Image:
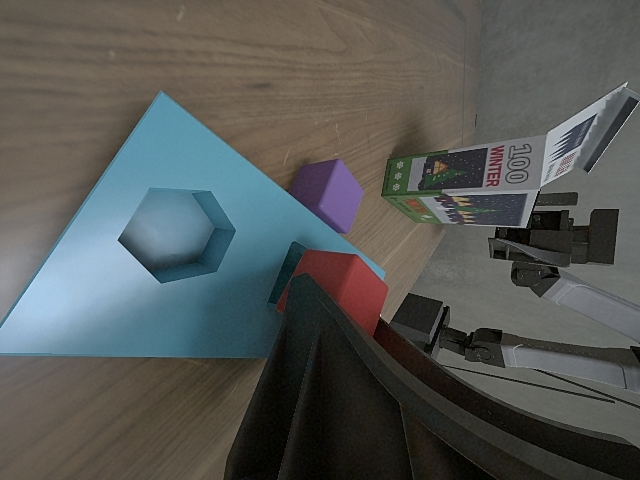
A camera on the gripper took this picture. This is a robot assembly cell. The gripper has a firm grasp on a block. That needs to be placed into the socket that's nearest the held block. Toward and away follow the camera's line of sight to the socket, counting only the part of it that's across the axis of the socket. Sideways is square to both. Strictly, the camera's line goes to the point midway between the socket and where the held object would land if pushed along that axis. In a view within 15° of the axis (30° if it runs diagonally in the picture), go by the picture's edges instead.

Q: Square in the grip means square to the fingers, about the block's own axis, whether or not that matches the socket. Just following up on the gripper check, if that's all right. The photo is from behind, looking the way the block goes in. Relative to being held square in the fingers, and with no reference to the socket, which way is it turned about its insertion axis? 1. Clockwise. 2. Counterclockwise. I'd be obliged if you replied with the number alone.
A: 1
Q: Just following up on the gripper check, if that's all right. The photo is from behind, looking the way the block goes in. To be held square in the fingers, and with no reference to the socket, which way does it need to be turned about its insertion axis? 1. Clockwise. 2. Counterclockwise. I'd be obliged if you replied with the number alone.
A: 2
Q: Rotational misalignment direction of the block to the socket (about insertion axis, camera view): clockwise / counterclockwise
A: clockwise
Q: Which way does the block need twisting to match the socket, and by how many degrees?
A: Counterclockwise, 9°
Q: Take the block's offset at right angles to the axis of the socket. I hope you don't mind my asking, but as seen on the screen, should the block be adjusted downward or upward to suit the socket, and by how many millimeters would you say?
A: Upward, 3.4 mm
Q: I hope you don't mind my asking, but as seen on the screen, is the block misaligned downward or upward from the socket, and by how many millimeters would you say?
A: Downward, 3.4 mm
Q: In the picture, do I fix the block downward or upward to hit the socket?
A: Fix it upward in the picture.
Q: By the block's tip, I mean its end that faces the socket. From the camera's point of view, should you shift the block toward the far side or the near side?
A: The near side
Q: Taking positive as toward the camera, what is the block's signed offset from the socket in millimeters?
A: -5.5 mm
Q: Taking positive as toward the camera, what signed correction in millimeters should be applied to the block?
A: +5.5 mm
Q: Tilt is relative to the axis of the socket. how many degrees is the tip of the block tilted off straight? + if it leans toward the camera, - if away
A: -5°
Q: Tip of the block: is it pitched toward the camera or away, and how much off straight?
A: Away, 5°
